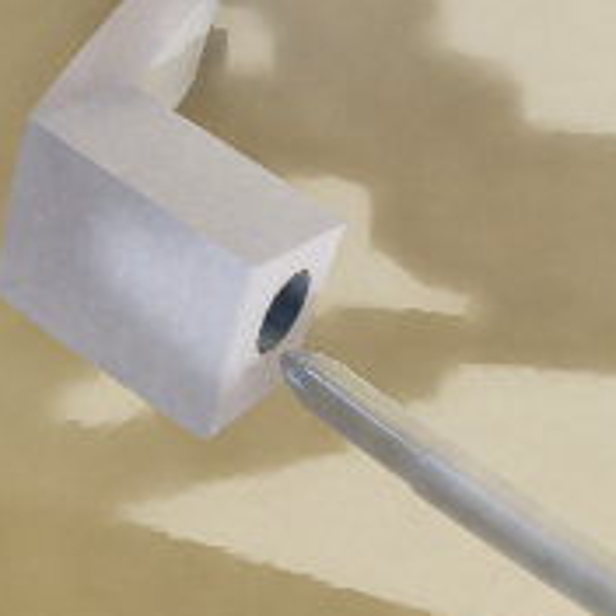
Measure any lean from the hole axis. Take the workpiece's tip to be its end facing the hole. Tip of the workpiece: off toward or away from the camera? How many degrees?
Away, 4°
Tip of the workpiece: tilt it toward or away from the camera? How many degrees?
Toward, 4°
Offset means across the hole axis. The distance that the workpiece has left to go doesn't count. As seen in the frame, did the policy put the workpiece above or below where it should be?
Below
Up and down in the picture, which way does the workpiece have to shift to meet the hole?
Up
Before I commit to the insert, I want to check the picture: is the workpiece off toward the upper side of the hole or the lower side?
It's off toward the lower side in the picture.
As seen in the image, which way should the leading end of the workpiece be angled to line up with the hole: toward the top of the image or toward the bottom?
bottom
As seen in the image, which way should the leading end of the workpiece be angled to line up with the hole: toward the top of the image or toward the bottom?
bottom
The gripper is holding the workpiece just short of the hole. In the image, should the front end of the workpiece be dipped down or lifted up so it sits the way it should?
down
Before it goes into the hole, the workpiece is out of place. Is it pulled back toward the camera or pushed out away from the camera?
Pulled back
